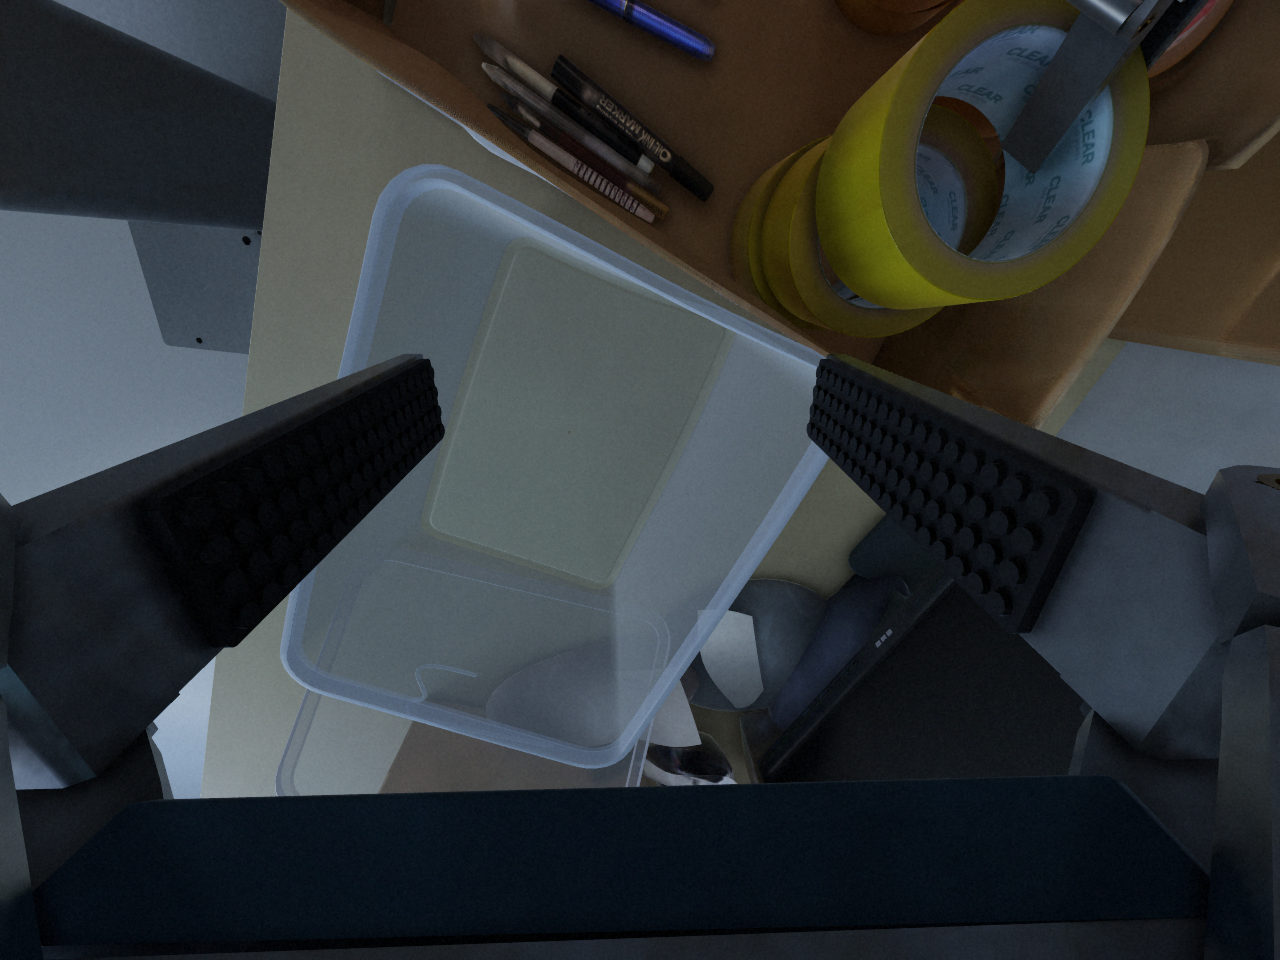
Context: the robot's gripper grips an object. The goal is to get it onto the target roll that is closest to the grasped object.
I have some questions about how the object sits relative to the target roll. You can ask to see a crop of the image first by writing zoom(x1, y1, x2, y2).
zoom(650, 0, 1230, 580)
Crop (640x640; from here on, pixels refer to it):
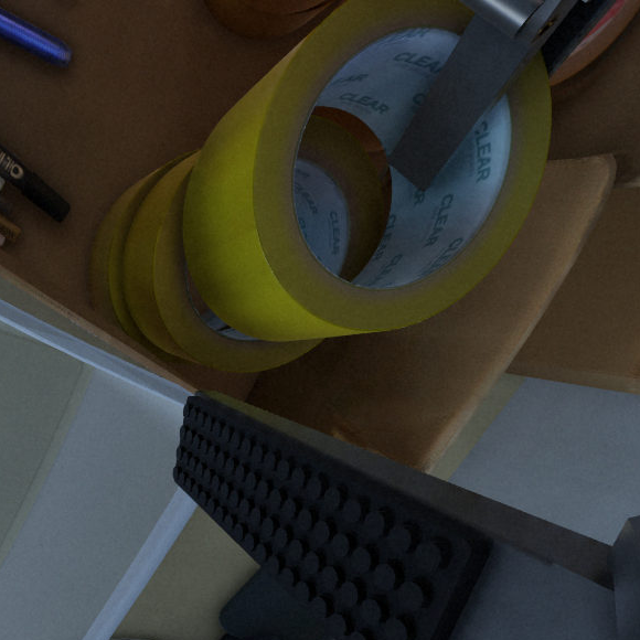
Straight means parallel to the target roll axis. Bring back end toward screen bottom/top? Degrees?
Toward screen bottom, 8°
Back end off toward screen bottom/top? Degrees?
Toward screen top, 8°
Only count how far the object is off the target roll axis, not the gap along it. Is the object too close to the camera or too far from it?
Too far
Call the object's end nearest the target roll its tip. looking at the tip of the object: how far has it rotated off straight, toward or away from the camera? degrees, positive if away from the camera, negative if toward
-4°
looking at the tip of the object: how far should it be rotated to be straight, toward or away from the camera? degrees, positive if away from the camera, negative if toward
+4°
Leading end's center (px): (298, 214)
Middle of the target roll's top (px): (266, 255)
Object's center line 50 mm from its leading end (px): (380, 176)
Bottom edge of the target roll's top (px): (258, 372)
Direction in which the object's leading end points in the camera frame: [-0.08, -0.28, 0.96]
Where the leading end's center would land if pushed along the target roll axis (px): (286, 217)
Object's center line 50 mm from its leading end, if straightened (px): (369, 199)
